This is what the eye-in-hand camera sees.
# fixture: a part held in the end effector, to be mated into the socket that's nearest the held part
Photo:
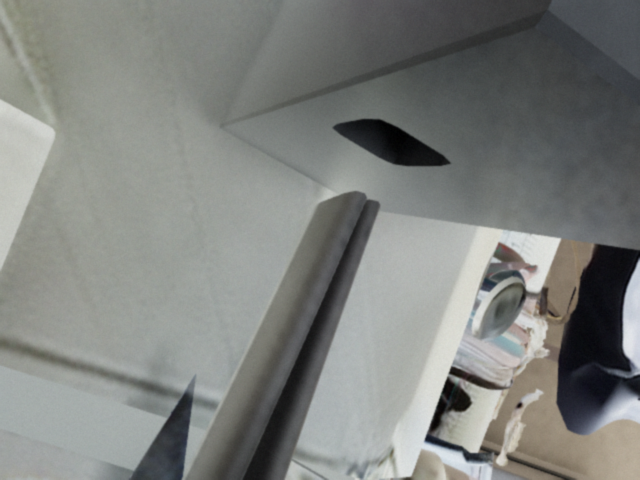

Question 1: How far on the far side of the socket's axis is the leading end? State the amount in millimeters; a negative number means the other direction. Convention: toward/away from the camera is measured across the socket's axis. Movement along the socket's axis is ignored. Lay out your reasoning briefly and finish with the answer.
Leading end at [345, 205], socket at [387, 144]
Gap along the axis ≈ 7.6 mm
Pushed straight in, it lands at [389, 117]
Its miss has a component of 24.6 px closer to the camera
Scale that way ≈ 2.98 px/mm
Offset = 24.6 / 2.98 = 8.3 mm
Answer: -8.3
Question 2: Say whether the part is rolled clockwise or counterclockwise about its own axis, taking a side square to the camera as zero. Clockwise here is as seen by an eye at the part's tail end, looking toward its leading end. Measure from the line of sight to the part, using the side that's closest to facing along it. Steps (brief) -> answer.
Across its leading end, its midline runs from [331, 197] to [359, 213]
Square to the camera, that would run from [329, 198] to [362, 212]
So it's rolled about 21° clockwise
Answer: clockwise
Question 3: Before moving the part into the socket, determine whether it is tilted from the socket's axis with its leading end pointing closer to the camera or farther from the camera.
farther
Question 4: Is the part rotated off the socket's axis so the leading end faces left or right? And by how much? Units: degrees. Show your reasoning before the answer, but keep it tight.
Leading end at [345, 205]
10 mm back along its center line: [295, 326]
If it were straight, that would be at [286, 324]
The difference has a component of 8.9 px right
At about 13.62 px/mm, that's 8.9 / 13.62 = 0.7 mm
Its tail end leans asin(0.7 / 10) = 4° that way, so its leading end points left
Answer: left, 4°
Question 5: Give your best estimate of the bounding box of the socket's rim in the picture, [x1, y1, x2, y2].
[325, 115, 460, 166]
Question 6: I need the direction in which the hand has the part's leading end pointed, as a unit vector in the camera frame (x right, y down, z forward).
[0.37, -0.88, 0.28]
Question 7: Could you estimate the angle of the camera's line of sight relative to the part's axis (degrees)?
70°
